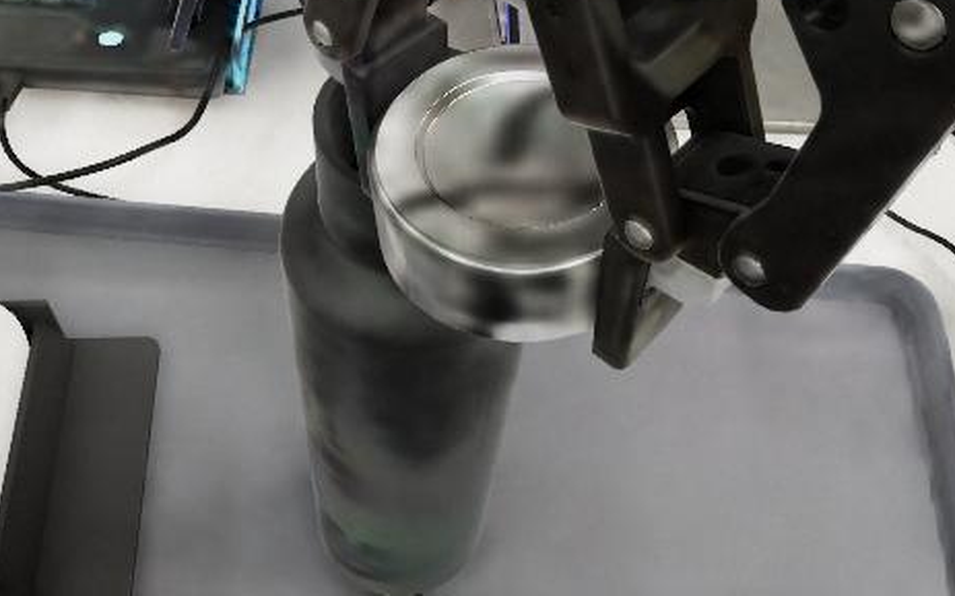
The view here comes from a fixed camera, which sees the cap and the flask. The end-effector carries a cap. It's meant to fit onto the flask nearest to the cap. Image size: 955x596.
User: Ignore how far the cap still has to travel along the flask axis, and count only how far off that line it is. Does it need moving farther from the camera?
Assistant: Yes.
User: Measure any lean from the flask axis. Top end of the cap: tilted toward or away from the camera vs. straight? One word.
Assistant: away
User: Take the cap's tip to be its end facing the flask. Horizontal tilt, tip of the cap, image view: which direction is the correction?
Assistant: Left
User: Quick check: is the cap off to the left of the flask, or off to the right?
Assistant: It's off to the right.
